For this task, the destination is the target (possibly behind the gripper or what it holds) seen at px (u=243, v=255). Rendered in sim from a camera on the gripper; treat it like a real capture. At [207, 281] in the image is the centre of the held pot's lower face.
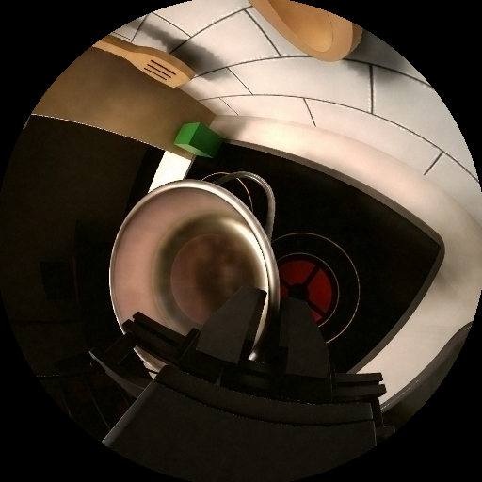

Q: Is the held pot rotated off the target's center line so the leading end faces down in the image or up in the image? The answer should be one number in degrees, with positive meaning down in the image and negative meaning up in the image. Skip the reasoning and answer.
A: 2
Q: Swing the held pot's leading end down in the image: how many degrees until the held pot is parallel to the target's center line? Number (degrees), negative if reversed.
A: -2
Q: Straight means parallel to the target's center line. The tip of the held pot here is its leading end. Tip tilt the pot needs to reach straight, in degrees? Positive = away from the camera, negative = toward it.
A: -18°
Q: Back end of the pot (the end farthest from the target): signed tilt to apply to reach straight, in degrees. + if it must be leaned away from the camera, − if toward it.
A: 18°
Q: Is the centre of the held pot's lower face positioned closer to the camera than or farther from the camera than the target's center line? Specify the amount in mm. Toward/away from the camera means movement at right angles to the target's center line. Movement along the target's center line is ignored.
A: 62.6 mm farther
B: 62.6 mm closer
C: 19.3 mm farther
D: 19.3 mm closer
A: C
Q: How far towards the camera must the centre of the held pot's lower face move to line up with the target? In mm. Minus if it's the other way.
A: 19.3
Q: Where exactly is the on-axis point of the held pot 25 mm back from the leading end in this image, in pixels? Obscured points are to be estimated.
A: [189, 283]
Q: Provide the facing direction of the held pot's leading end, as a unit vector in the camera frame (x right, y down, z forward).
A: [0.30, 0.15, 0.94]
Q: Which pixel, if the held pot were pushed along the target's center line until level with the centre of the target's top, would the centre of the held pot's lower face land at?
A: [228, 277]
